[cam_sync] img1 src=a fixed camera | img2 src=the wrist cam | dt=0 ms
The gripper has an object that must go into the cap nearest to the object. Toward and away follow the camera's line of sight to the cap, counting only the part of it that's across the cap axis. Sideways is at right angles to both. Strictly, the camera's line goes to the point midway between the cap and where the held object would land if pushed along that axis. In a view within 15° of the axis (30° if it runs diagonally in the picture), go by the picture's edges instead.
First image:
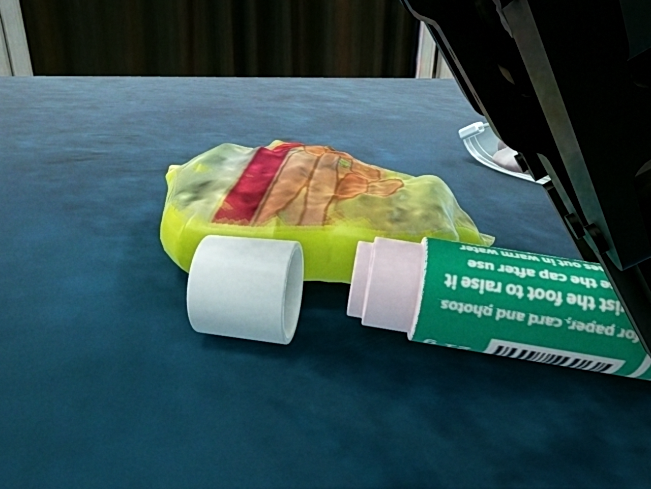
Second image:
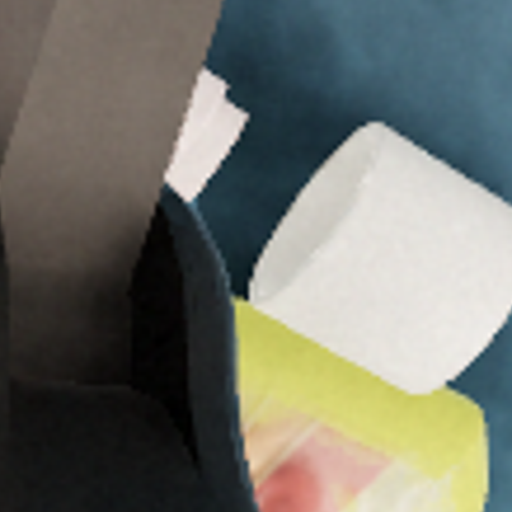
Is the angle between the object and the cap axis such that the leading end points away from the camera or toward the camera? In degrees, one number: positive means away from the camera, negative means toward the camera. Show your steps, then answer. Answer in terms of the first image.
Leading end at [352, 277]
50 mm back along its center line: [553, 310]
If it were straight, that would be at [558, 298]
The difference has a component of 3.5 px away from the camera
At about 1.18 px/mm, that's 3.5 / 1.18 = 3.0 mm
Its tail end leans asin(3.0 / 50) = 3° that way, so its leading end points toward the camera
So: -3

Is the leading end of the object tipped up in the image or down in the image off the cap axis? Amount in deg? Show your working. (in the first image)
Leading end at [352, 277]
50 mm back along its center line: [553, 310]
If it were straight, that would be at [558, 298]
The difference has a component of 11.9 px down in the image
At about 4.12 px/mm, that's 11.9 / 4.12 = 2.9 mm
Its tail end leans asin(2.9 / 50) = 3° that way, so its leading end points up in the image
So: up, 3°
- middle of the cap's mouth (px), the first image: [294, 292]
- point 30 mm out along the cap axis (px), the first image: [411, 305]
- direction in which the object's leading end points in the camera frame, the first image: [-0.99, -0.15, 0.07]
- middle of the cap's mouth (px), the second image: [314, 213]
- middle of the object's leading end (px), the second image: [198, 181]
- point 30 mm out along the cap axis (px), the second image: [109, 82]
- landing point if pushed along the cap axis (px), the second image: [300, 244]
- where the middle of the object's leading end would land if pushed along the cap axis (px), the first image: [295, 272]

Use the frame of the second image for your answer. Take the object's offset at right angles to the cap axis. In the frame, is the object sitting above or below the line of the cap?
Below

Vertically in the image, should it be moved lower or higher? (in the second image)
Higher
